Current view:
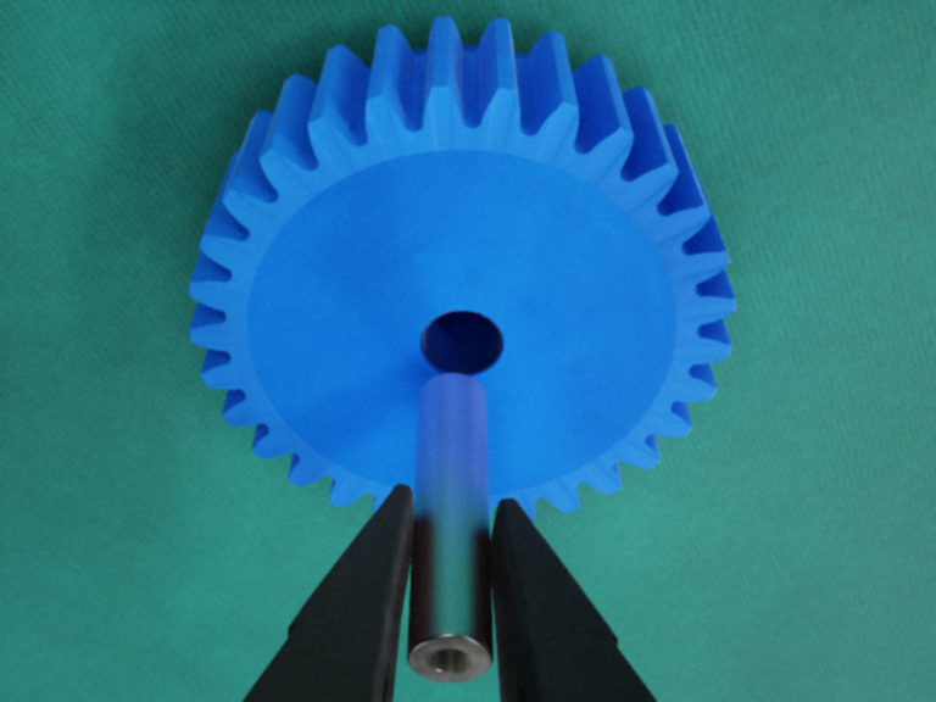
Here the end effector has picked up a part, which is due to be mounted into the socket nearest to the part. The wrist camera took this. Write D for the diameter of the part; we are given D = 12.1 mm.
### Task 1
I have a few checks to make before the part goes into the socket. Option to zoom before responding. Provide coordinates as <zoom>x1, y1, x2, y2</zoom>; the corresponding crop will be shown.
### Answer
<zoom>270, 180, 650, 560</zoom>
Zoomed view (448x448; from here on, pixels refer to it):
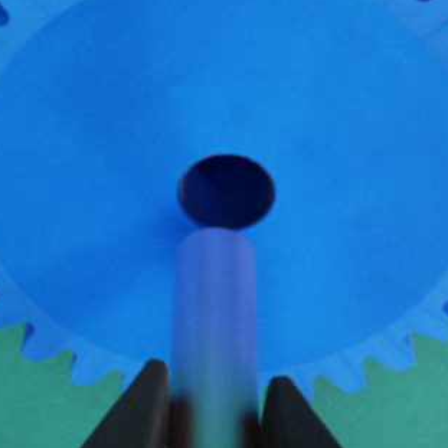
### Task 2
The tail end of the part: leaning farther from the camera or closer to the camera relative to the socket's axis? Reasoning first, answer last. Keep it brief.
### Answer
If it were straight, the part would be seen about 40° from end-on
It's seen about 44° from end-on
Its tail end leans 44 - 40 = 4° farther from the camera, so its leading end points closer to the camera
So: farther
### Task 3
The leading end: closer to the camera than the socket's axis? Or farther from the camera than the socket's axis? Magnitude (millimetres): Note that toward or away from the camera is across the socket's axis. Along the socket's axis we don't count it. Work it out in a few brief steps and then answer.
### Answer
Leading end at (214, 255), socket at (226, 194)
Gap along the axis ≈ 6.8 mm
Pushed straight in, it lands at (215, 227)
Its miss has a component of 33.0 px farther from the camera
Scale that way ≈ 5.16 px/mm
Offset = 33.0 / 5.16 = 6.4 mm
So: 6.4 mm farther
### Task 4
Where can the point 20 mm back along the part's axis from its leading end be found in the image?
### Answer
(214, 355)
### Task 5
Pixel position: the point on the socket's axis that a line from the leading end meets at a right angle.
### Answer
(226, 221)
